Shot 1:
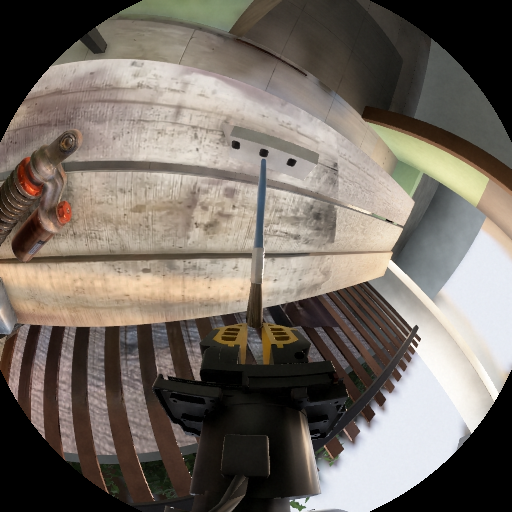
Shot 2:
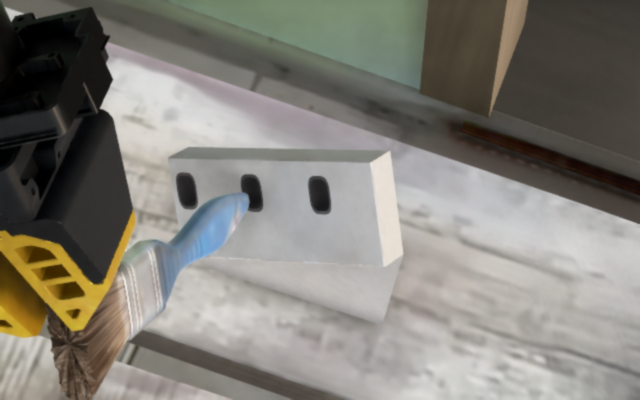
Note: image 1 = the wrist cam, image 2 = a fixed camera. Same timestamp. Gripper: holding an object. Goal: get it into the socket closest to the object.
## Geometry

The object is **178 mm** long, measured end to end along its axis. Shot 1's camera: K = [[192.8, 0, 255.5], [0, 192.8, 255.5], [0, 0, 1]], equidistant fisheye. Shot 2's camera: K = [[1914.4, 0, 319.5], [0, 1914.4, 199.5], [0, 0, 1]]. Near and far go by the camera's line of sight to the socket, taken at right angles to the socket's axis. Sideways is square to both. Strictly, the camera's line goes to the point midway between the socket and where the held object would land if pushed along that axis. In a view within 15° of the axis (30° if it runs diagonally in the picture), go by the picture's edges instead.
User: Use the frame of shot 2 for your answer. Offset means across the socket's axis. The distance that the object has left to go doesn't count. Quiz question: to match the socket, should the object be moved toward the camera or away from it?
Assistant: Away from it
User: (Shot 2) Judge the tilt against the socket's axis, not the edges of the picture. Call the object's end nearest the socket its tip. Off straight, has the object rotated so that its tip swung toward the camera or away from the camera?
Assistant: Away from the camera
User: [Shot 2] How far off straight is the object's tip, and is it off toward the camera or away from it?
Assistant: 12°, away from the camera
